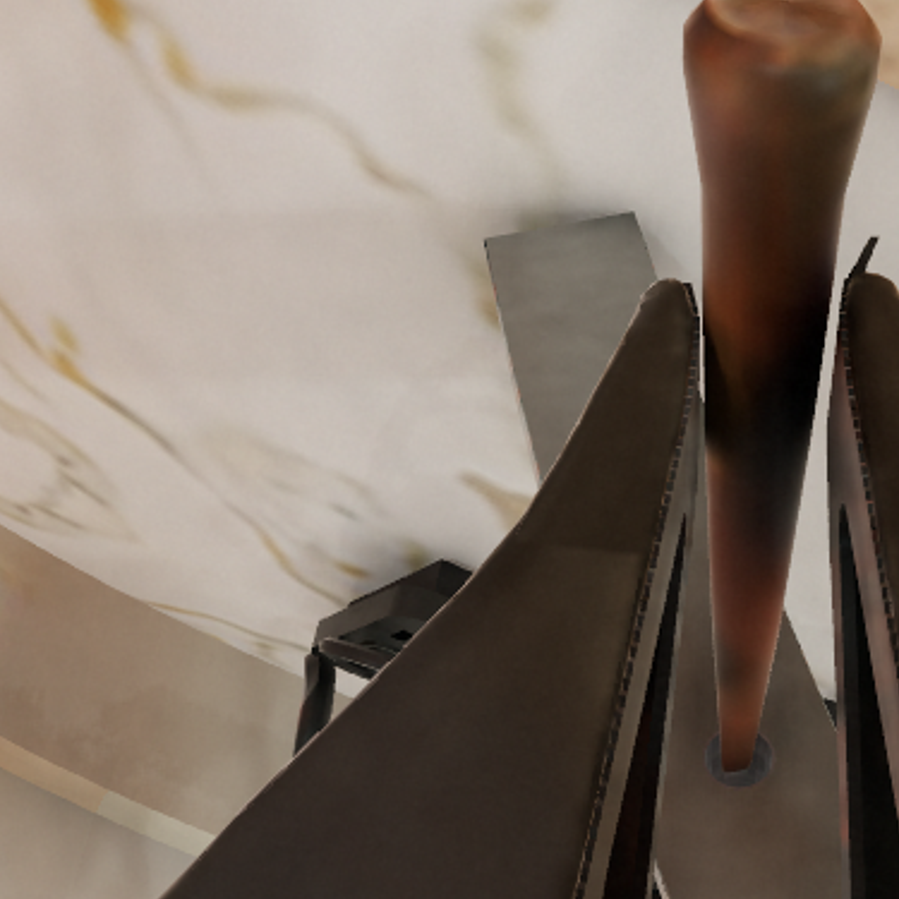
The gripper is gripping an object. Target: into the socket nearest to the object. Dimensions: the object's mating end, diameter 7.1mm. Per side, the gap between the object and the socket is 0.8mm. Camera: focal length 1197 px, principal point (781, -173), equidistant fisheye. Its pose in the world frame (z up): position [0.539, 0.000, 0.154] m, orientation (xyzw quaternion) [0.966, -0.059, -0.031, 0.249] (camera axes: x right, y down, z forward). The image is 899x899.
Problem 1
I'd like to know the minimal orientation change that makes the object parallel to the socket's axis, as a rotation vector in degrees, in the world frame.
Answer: [11, -2, 1]

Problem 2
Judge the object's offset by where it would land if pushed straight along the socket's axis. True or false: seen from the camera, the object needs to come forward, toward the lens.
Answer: False

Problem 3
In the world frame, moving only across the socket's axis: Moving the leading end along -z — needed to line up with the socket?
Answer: yes

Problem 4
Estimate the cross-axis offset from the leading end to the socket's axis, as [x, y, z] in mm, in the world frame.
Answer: [0.2, 0.0, -2.2]

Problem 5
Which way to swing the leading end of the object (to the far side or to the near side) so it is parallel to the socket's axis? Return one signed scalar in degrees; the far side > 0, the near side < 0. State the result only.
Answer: 12

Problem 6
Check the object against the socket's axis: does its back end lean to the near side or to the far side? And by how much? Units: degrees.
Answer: far side, 12 degrees

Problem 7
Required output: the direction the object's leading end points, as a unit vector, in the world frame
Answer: [-0.18, -0.96, 0.20]

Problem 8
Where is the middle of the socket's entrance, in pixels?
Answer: (738, 757)

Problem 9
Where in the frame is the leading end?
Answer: (736, 769)

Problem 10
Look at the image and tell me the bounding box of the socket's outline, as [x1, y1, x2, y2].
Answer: [705, 728, 772, 787]

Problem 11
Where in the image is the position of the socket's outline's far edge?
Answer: (740, 728)

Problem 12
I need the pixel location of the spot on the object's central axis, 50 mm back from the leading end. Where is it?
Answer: (753, 547)

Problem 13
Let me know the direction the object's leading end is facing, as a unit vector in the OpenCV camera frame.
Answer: [-0.06, 0.95, 0.30]

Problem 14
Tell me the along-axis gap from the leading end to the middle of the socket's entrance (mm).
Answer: 1 mm

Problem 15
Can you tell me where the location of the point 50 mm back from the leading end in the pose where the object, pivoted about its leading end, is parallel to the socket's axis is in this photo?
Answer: (744, 632)

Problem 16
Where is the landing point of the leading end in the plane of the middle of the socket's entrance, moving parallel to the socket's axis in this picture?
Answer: (736, 772)
